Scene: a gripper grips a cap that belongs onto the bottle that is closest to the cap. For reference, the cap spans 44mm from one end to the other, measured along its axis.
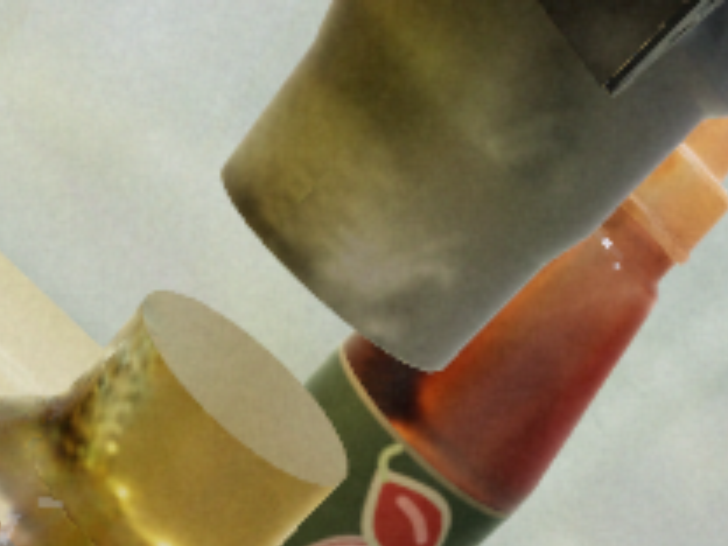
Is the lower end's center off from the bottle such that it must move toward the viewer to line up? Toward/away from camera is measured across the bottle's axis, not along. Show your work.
Lower end at [334, 270], bottle at [250, 387]
Gap along the axis ≈ 12.5 mm
Pushed straight on, it lands at [247, 370]
Its miss has a component of 10.3 px away from the viewer
Scale that way ≈ 3.37 px/mm
Offset = 10.3 / 3.37 = 3.1 mm
Answer: Yes
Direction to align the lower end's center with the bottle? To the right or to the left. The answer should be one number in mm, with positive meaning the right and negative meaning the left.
+1.3
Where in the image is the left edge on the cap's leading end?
[222, 166]
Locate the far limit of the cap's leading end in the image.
[353, 250]
